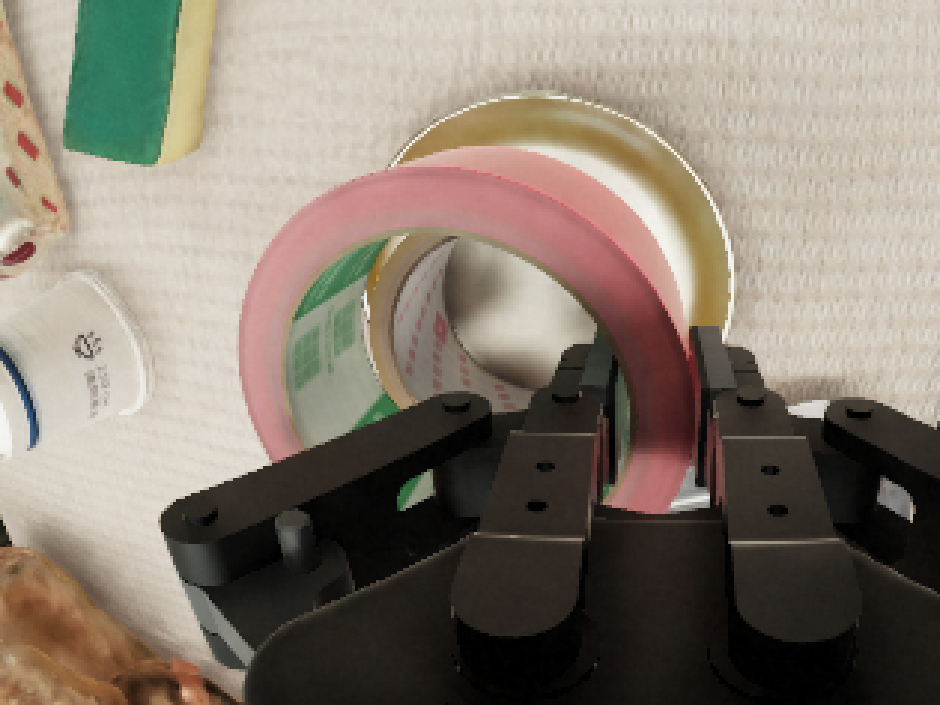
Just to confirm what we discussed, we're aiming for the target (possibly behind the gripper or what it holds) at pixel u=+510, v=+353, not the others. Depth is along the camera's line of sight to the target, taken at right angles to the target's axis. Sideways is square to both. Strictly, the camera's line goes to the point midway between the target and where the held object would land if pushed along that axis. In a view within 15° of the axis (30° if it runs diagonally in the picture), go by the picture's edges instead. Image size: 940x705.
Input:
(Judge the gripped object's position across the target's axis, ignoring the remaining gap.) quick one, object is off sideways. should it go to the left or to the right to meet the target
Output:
to the right
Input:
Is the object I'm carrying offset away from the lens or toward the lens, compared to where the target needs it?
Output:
It's offset toward the lens.
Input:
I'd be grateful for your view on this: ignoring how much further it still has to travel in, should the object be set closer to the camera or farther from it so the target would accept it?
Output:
farther
